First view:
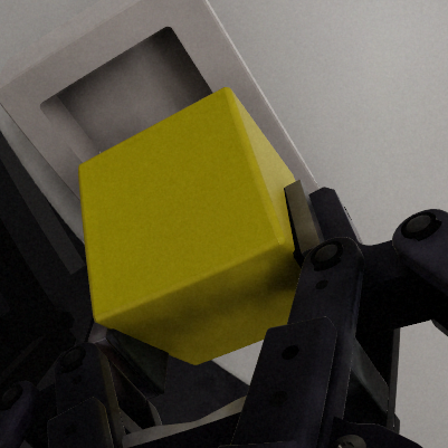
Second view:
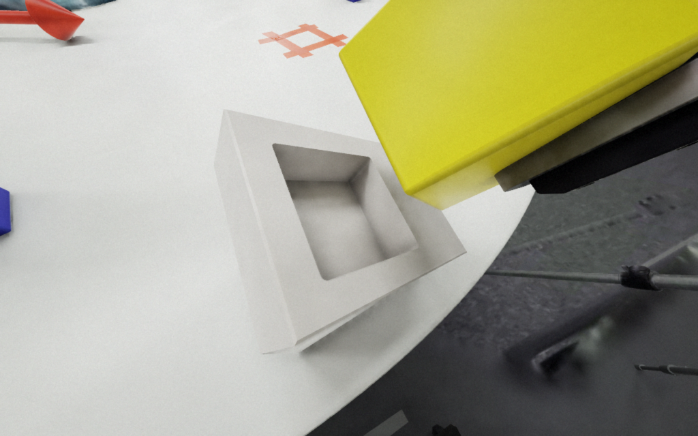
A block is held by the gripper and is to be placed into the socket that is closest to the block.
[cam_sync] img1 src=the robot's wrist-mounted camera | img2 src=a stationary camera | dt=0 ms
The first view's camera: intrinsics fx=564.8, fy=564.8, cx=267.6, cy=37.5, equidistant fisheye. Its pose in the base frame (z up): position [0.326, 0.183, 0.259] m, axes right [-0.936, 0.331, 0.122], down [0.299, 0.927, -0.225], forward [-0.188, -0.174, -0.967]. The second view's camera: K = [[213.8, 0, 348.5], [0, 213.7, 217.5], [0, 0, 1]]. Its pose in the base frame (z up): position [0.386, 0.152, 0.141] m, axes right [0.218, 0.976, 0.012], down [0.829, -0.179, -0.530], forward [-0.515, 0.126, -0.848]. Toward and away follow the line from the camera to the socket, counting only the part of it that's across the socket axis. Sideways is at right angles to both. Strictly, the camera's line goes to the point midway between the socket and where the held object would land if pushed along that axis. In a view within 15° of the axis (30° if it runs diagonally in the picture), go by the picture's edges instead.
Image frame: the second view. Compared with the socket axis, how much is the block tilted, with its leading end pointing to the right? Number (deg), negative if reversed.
-13
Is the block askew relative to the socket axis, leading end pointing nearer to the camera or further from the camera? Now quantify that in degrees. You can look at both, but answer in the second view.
14 degrees nearer
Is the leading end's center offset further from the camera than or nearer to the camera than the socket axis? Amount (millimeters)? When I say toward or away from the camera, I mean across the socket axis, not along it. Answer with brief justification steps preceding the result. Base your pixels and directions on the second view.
The second view: leading end at [397, 146], socket at [353, 200]
The first view: leading end at [191, 171], socket at [144, 126]
Let g be the gap along the axis, d the offset away from the second view's camera, and s the offset to the right in the second view
s ≈ -2.5 mm
In the second view it looks 25.2 mm out along the axis: 0.78 g + 0.62 d + 0.01 s = 25.2
In the first view it looks 13.0 mm across the axis (right is positive): 0.86 d - 0.51 s = 13.0
Solving: g = 21.5 mm, d = 13.6 mm
Answer: 13.6 mm further
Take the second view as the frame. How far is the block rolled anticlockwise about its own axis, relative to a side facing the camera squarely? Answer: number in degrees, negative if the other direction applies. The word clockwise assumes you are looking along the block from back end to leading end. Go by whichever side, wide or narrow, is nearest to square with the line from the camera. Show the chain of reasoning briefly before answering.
Across its leading end, its midline runs from [371, 96] to [427, 206]
Square to the camera, that would run from [360, 84] to [430, 203]
So it's rolled about 27° clockwise
Answer: -27
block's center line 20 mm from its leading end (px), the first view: [206, 224]
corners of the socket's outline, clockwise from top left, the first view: [37, 105], [169, 24], [247, 144], [125, 213]
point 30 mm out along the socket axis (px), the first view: [148, 176]
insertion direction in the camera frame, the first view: [-0.23, -0.32, 0.92]
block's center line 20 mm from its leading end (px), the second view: [452, 110]
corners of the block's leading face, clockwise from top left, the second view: [335, 51], [393, 123], [440, 212], [405, 197]
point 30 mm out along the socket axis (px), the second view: [411, 144]
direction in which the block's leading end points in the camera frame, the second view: [-0.78, 0.44, 0.46]
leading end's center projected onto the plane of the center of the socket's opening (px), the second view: [363, 182]
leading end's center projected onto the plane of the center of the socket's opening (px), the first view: [184, 136]
